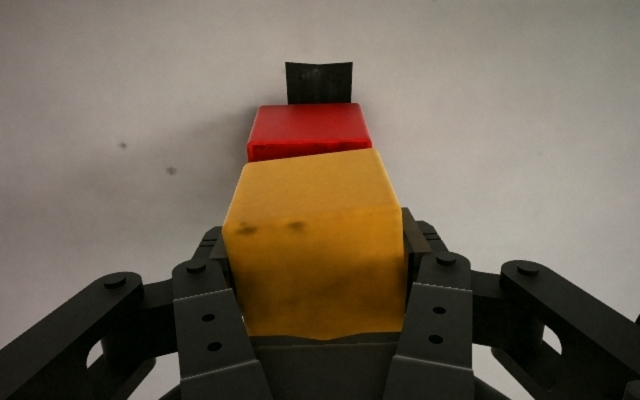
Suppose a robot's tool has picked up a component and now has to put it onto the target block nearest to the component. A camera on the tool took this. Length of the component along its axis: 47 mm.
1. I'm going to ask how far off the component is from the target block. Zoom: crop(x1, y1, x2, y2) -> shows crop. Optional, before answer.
crop(220, 130, 470, 380)
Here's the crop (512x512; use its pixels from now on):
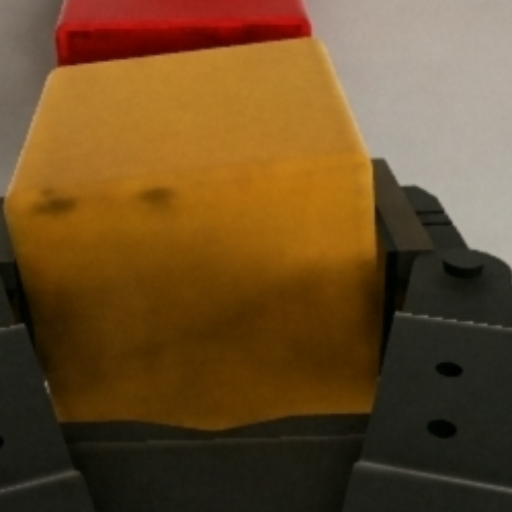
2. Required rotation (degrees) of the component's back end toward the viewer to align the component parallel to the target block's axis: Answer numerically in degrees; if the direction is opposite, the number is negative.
-4
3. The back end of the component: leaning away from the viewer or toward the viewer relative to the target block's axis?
toward
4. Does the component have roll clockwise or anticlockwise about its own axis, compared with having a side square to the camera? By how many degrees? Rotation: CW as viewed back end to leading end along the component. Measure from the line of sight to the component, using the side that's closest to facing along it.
anticlockwise, 5°
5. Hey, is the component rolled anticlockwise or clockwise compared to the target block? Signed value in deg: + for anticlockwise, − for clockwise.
5
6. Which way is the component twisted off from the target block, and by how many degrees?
Counterclockwise, 5°
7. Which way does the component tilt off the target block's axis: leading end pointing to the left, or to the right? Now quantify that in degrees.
0°
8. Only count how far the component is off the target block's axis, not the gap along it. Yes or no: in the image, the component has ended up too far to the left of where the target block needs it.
No
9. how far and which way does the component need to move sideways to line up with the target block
2 mm left
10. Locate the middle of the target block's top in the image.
[186, 141]
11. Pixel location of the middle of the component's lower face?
[200, 170]
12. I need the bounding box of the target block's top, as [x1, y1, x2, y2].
[52, 22, 311, 245]
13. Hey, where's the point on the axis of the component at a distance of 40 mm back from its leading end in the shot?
[205, 301]
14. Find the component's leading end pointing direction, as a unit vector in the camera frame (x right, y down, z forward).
[-0.02, -0.44, 0.90]
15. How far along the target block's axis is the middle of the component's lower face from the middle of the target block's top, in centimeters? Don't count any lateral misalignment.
1.1 cm
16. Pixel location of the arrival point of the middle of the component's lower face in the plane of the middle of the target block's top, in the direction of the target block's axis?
[199, 141]
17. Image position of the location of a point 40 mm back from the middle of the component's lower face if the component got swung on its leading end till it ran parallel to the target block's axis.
[205, 315]
